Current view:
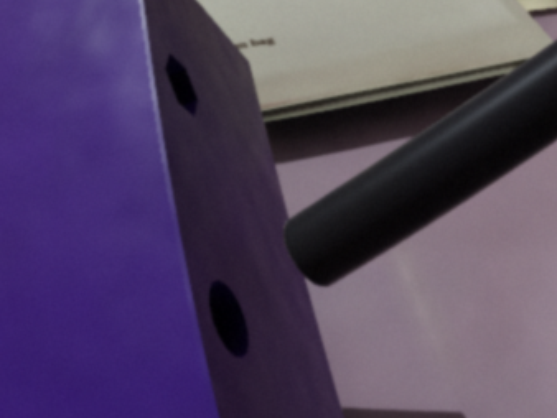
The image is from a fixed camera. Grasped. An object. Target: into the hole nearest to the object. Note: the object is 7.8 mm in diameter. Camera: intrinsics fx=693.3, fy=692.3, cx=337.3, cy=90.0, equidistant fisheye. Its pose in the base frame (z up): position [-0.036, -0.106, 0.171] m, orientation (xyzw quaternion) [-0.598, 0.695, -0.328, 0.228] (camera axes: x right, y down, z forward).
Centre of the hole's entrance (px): (229, 318)
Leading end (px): (302, 257)
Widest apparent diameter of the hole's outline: 82 px
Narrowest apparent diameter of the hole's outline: 31 px
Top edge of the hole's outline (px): (215, 280)
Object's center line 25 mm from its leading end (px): (514, 119)
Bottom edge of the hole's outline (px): (243, 357)
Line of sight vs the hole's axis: 68°
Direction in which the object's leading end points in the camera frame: [-0.81, 0.56, 0.16]
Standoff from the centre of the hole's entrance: 13 mm
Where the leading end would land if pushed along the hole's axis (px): (192, 294)

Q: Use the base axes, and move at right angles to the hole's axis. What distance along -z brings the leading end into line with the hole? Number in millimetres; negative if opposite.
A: 8

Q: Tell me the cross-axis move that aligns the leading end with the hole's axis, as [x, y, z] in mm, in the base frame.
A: [0.8, -3.7, -7.8]

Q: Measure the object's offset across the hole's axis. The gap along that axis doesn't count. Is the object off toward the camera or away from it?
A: toward

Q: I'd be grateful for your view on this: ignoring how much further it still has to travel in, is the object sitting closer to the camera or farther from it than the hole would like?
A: closer

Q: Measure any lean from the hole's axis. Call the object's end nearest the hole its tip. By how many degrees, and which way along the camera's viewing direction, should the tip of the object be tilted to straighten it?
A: 5° toward the camera

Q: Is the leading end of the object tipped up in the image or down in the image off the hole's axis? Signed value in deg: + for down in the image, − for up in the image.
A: 11

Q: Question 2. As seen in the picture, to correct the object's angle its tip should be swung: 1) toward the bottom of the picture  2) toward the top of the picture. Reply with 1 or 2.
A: 2

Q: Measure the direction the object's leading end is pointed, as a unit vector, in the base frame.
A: [-0.12, 0.80, -0.58]
